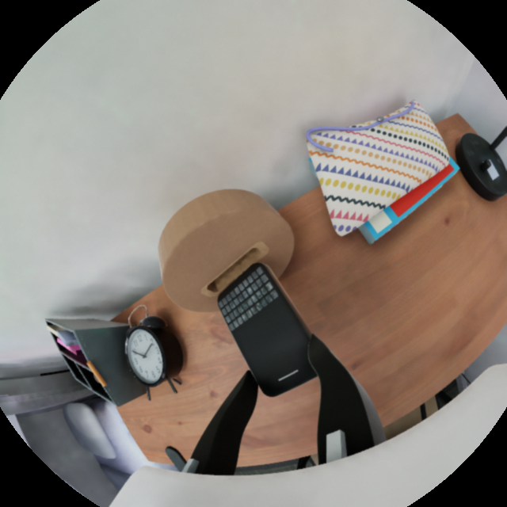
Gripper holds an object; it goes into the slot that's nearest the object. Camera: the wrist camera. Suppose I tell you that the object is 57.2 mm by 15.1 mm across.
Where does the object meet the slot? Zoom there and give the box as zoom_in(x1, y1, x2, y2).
zoom_in(120, 210, 340, 430)
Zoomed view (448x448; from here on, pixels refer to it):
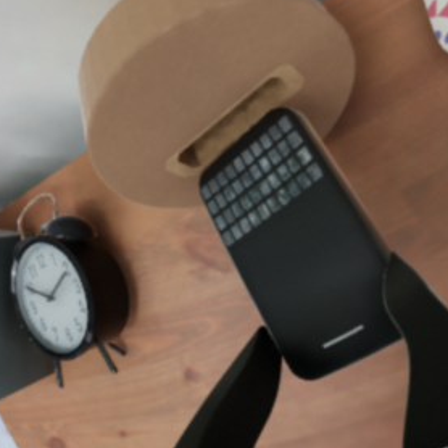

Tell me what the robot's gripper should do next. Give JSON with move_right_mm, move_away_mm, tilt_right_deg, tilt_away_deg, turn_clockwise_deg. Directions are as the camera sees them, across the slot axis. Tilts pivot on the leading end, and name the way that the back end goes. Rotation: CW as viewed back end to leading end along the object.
{"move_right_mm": 0.0, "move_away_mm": -2.1, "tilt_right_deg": 0, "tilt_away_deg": -8, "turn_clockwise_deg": 10}
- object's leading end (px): (242, 142)
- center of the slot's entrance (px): (233, 125)
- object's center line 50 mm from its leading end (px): (298, 244)
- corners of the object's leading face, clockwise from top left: (196, 173), (275, 102), (290, 108), (214, 175)
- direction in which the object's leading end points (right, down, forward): [-0.46, -0.73, 0.51]
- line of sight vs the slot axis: 53°
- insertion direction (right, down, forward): [-0.43, -0.65, 0.63]

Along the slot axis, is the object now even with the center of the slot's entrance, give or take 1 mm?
no
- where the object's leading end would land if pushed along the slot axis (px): (234, 127)
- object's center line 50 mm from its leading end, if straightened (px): (296, 240)
